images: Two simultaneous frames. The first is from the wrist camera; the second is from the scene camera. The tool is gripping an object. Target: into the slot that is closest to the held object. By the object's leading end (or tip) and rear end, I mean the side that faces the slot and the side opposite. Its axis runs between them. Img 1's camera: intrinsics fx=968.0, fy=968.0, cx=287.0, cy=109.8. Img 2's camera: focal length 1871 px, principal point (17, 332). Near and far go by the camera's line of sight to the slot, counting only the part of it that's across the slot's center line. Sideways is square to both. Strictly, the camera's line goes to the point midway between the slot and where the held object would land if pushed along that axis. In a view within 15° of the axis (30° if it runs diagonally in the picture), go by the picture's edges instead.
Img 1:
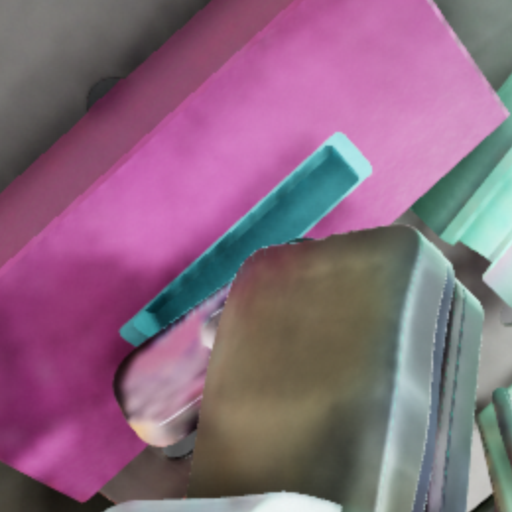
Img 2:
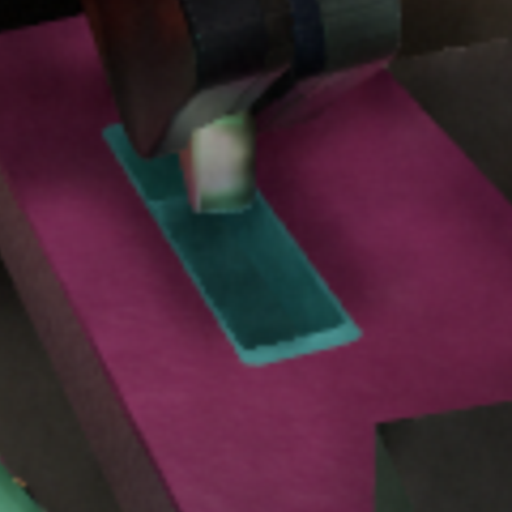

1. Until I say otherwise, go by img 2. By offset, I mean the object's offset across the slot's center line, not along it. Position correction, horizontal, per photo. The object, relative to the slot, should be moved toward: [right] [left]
Right
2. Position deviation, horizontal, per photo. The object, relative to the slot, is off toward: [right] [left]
Left
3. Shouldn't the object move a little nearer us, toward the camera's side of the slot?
Yes
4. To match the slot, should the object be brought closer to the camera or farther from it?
Closer
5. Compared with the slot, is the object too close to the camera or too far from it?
Too far
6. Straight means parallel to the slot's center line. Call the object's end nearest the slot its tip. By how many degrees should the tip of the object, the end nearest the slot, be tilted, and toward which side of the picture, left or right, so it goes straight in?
2° to the right
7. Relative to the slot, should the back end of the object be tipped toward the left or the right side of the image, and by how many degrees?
Toward the left side, 2 degrees
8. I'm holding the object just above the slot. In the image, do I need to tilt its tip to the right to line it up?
Yes
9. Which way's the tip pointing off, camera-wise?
Away from the camera.
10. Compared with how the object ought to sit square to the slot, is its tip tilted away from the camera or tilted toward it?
Away from the camera
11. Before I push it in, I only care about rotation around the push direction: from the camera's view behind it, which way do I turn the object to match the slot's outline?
Counterclockwise
